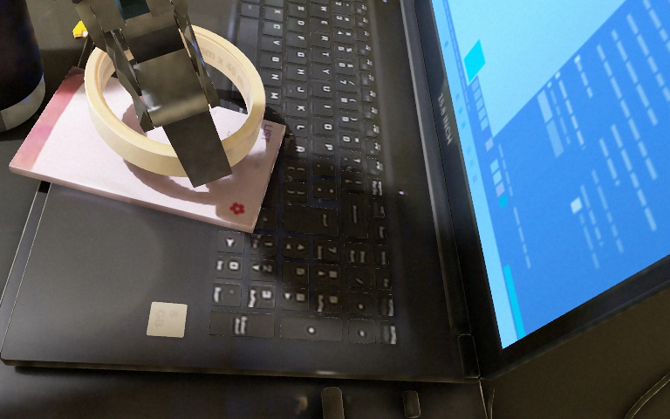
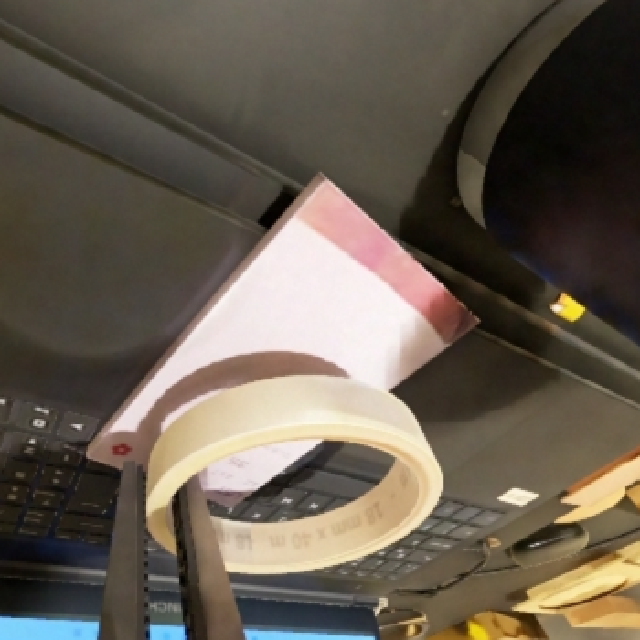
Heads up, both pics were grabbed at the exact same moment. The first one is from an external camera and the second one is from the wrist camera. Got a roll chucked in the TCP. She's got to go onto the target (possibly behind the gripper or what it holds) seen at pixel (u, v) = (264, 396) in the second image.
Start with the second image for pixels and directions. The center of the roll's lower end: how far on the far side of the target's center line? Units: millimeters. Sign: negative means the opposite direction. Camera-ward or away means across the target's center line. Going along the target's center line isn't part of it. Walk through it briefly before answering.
The second image: leading end at [280, 468], target at [264, 396]
The first image: leading end at [177, 107], target at [158, 143]
Let g be the gap along the axis, d the offset away from the second image's camera, and s the offset to the right in the second image
s ≈ -1.7 mm
In the second image it looks 27.3 mm out along the axis: 0.73 g + 0.69 d = 27.3
In the first image it looks 11.2 mm across the axis (right is positive): 0.84 d - 0.55 s = 11.2
Solving: g = 25.8 mm, d = 12.2 mm
Answer: +12.2
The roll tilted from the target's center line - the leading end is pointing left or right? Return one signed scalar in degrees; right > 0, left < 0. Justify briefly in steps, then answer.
Leading end at [280, 468]
10 mm back along its center line: [284, 491]
If it were straight, that would be at [286, 491]
The difference has a component of 2.5 px left
At about 2.85 px/mm, that's 2.5 / 2.85 = 0.9 mm
Its back end leans asin(0.9 / 10) = 5° that way, so its leading end points right
Answer: +5
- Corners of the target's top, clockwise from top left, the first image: [72, 65], [286, 124], [255, 231], [5, 165]
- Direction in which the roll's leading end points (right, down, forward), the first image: [-0.26, 0.48, 0.84]
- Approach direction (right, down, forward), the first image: [-0.22, 0.56, 0.80]
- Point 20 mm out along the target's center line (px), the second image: [276, 435]
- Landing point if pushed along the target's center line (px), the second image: [266, 417]
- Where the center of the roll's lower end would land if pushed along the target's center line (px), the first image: [177, 136]
